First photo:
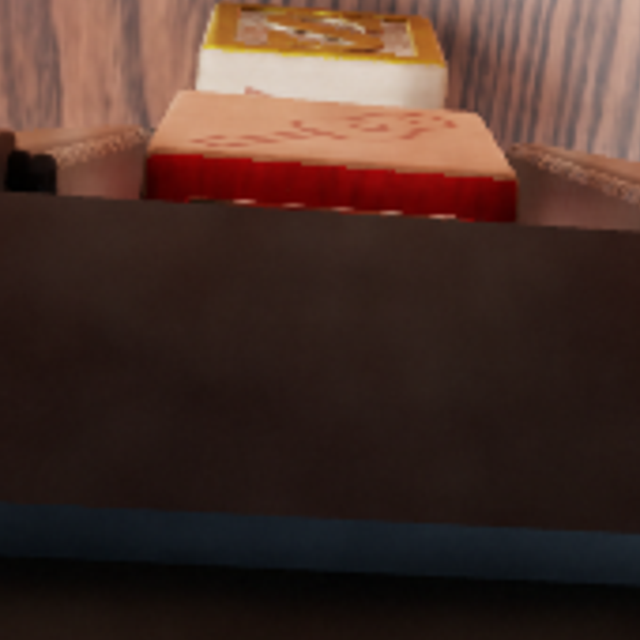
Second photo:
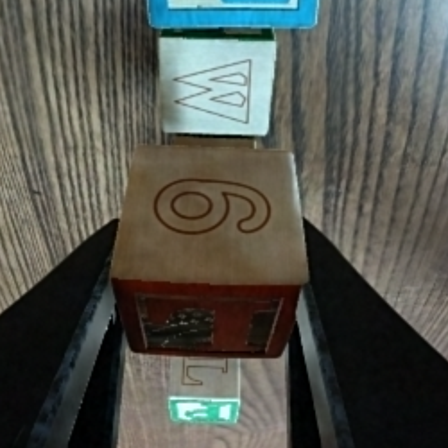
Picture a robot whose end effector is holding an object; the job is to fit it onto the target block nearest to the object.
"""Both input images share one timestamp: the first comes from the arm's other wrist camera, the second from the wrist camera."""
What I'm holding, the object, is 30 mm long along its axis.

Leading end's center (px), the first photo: [318, 248]
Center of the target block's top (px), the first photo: [316, 176]
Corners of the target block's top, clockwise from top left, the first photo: [197, 46], [451, 64], [428, 297], [187, 283]
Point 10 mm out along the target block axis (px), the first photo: [316, 201]
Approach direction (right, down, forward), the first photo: [-0.06, -0.33, 0.94]
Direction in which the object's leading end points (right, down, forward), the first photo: [-0.06, -0.24, 0.97]
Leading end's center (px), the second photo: [211, 196]
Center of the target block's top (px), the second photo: [215, 90]
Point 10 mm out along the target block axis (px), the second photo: [214, 111]
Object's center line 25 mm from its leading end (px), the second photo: [208, 303]
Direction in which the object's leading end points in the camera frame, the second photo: [0.02, -0.62, 0.78]
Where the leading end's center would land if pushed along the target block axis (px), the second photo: [215, 102]
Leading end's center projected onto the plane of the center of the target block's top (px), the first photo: [318, 146]
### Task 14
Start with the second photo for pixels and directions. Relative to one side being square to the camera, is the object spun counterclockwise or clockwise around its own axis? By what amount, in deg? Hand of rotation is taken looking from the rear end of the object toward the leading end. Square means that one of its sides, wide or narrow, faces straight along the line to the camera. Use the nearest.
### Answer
0°
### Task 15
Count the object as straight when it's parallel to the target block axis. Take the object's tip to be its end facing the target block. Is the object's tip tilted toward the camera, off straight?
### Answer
Yes.
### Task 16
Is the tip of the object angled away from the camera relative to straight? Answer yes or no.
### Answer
no
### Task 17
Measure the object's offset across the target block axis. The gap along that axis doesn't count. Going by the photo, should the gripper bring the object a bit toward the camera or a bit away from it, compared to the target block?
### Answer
A bit toward the camera, 3.7 mm.
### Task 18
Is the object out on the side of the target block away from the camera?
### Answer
Yes
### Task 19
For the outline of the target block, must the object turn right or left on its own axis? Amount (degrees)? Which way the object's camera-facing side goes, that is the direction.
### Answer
Left, 1°
